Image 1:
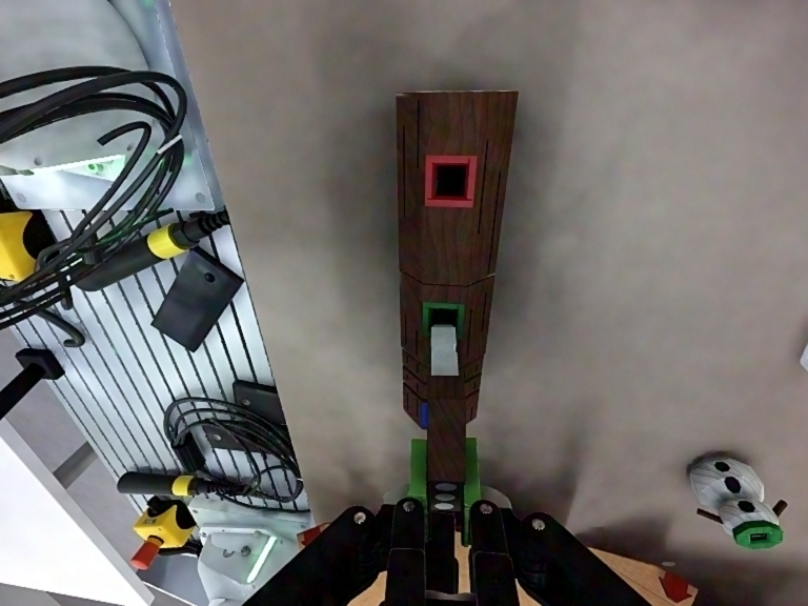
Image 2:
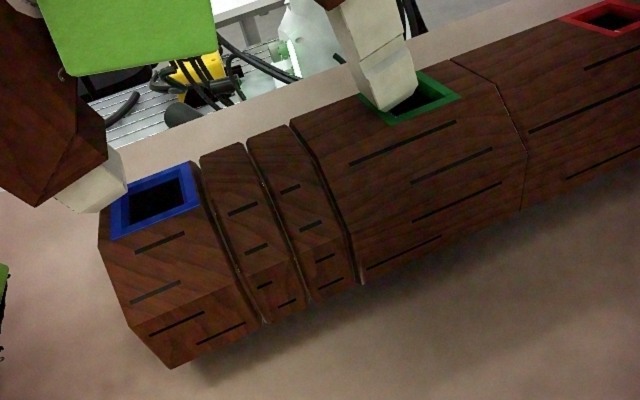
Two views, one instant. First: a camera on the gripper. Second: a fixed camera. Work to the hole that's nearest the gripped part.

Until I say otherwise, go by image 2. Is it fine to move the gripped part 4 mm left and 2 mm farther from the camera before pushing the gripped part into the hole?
No. That move goes the wrong way. Swing the gripped part's back end 10° right and 12° farther from the camera, pivoting on its leading end. Move the gripped part 4 mm right and 2 mm farther from the camera. Then slide it straight in.
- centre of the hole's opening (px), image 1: (442, 320)
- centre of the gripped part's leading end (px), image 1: (442, 329)
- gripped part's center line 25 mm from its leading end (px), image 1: (444, 369)
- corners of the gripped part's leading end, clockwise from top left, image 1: (433, 323), (452, 323), (452, 336), (432, 335)
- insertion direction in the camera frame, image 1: [0.15, -0.50, 0.85]
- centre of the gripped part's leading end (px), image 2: (390, 96)
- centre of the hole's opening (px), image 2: (405, 95)
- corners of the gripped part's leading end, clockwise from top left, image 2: (366, 98), (396, 78), (416, 94), (384, 116)
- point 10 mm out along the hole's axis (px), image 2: (403, 60)
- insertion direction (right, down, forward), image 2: [0.19, 0.73, 0.65]
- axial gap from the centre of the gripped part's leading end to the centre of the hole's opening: 2 mm
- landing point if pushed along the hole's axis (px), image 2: (391, 101)
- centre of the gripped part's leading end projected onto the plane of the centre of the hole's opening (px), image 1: (442, 328)
